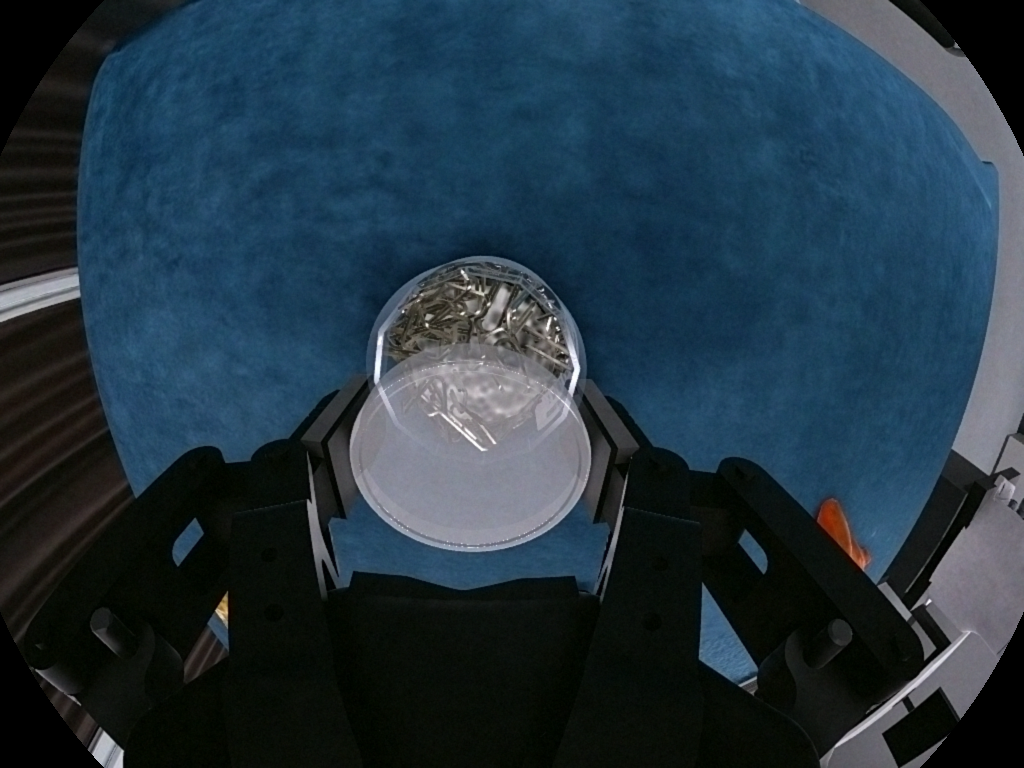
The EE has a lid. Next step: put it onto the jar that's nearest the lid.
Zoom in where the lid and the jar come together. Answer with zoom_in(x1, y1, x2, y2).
zoom_in(140, 130, 690, 680)
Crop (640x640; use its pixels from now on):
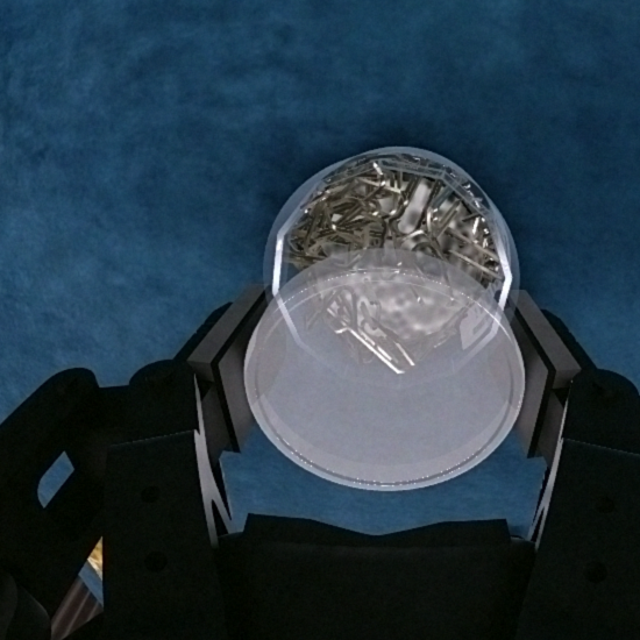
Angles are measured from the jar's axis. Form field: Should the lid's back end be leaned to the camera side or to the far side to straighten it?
The back end should be leaned 4° to the camera side.
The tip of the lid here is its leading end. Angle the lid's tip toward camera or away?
away
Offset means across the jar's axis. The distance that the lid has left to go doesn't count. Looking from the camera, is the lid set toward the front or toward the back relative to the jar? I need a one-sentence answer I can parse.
It is set toward the back.
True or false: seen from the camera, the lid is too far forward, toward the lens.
False
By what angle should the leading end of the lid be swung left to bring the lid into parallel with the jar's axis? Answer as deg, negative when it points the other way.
-4
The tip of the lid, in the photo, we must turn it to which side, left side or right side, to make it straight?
right
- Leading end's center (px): (384, 374)
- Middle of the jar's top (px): (388, 284)
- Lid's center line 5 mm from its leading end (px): (383, 389)
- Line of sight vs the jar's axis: 20°
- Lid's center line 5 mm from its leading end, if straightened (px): (382, 387)
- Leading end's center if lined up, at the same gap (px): (387, 292)
